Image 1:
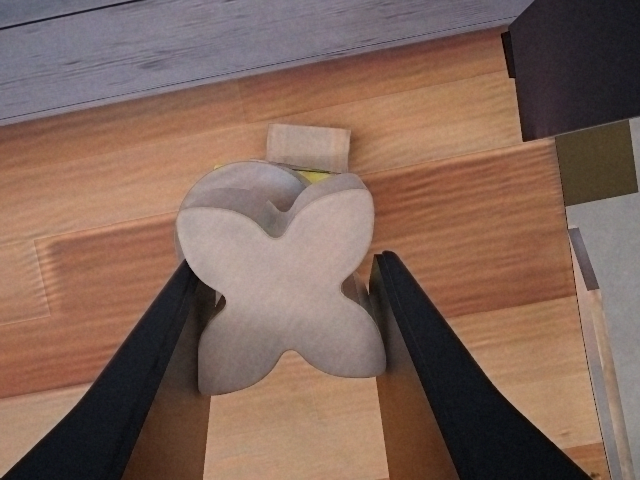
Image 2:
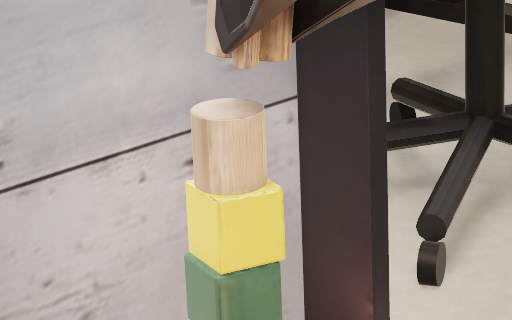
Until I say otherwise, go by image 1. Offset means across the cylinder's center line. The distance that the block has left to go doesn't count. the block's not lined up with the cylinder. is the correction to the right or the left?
to the left
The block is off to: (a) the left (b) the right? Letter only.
b
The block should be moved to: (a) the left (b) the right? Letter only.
a
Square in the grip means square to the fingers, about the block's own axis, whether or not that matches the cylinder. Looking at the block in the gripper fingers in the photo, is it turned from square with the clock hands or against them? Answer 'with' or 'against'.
against
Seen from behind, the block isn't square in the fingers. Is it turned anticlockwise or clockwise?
anticlockwise
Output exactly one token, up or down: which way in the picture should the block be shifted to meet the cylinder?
up
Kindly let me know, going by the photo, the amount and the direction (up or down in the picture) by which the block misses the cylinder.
Down, 1.5 mm
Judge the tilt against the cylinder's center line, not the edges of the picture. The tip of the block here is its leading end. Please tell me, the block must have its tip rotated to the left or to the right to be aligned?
To the right.
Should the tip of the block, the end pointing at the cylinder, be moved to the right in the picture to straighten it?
Yes
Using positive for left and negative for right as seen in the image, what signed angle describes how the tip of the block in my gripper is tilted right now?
3°
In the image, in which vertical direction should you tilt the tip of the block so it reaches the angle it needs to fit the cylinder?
Down
